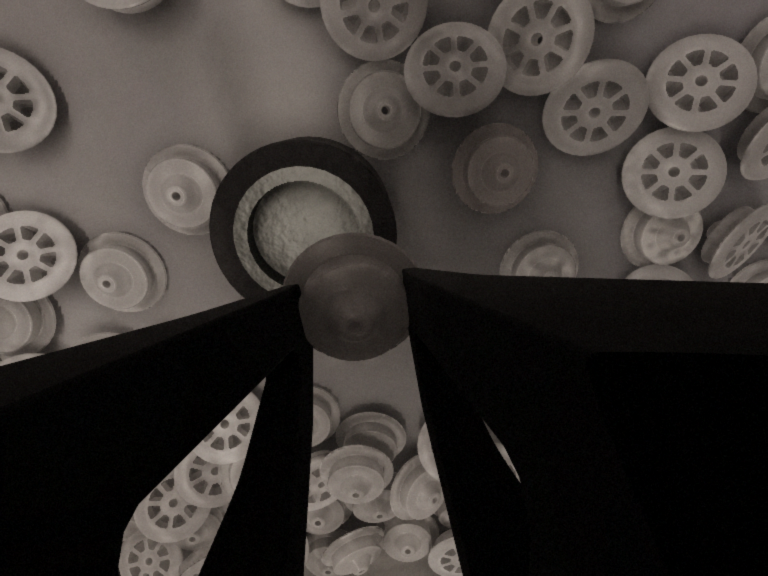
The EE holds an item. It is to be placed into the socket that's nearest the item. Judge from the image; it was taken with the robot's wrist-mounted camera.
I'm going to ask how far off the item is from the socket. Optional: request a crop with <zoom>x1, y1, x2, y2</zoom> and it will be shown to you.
<zoom>200, 70, 530, 400</zoom>
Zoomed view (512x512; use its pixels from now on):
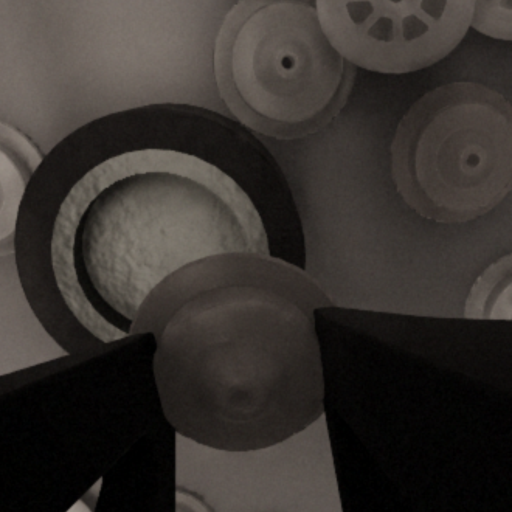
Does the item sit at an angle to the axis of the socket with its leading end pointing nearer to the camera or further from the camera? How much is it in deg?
Nearer, 5°
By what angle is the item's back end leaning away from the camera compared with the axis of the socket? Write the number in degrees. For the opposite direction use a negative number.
5
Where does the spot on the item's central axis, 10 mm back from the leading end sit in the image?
(240, 393)
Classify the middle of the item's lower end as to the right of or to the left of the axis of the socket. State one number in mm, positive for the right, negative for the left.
14.7
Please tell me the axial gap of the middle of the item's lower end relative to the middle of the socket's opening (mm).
36.9 mm
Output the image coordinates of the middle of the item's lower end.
(239, 353)
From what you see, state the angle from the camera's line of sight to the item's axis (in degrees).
28°
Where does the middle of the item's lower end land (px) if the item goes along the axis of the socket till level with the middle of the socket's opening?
(243, 275)
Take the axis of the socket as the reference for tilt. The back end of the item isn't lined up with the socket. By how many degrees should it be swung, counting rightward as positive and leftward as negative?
-3°
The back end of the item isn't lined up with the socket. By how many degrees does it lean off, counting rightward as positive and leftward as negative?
+3°
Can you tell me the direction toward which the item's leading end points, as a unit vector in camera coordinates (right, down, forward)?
[-0.07, -0.45, 0.89]
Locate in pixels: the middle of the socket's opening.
(161, 260)
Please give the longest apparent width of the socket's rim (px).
178 px
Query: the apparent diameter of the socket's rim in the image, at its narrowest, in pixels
166 px
